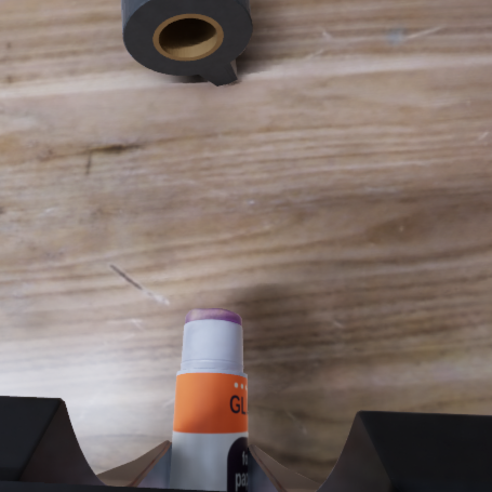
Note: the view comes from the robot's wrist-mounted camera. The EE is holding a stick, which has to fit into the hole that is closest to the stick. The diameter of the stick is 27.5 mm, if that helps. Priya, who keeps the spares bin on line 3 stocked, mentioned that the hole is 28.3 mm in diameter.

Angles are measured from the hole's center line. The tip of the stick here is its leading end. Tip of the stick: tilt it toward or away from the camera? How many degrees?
Toward, 17.6°
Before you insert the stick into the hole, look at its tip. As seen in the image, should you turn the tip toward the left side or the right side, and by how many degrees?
The left side, 6.6 degrees
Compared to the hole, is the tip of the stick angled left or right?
Right.
